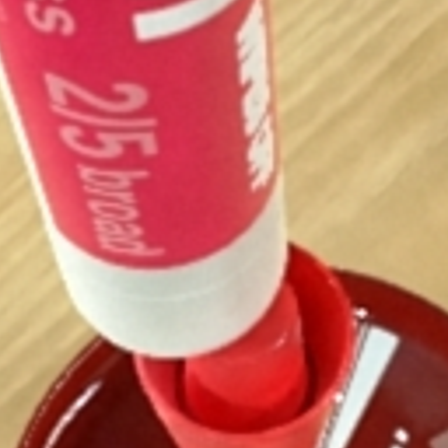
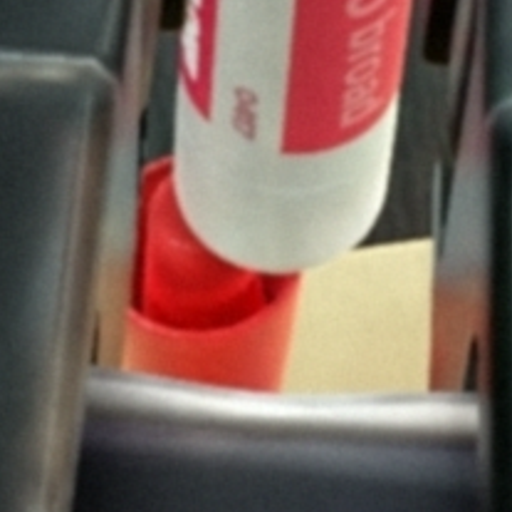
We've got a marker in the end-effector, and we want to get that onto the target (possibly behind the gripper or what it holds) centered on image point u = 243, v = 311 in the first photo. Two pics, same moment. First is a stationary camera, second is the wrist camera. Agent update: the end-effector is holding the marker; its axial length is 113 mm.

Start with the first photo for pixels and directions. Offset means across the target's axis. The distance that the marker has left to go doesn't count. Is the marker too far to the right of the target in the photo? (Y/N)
N

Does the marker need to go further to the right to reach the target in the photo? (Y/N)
Y

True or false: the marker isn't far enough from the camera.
False

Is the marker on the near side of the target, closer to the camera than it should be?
No

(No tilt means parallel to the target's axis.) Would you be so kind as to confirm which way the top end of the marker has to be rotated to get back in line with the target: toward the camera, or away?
Toward

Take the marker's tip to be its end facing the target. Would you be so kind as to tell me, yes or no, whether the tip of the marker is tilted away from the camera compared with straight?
No

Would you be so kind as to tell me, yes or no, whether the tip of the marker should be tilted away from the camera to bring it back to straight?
Yes
